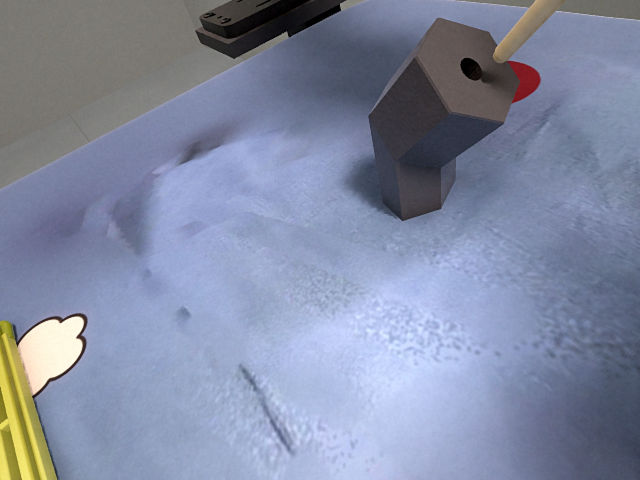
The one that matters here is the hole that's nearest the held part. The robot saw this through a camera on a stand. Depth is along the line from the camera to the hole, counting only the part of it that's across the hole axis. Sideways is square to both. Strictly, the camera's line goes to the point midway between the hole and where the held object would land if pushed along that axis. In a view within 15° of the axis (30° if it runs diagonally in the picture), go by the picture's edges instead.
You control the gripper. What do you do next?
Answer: Tilt the held part's tail end 5.4° toward the bottom of the picture, pivoting on its leading end. Shift the held part 2.6 mm toward the top of the picture and 1.4 mm toward the viewer. Then guide it straight in.
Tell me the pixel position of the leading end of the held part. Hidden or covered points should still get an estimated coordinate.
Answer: (498, 58)
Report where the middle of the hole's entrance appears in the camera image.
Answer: (471, 69)
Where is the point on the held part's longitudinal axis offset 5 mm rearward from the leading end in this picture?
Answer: (513, 41)
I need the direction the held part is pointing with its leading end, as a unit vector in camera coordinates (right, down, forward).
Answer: [-0.27, 0.33, 0.91]
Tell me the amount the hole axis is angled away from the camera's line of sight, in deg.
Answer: 55.3
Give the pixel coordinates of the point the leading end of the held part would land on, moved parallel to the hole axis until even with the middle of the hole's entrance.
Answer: (481, 74)
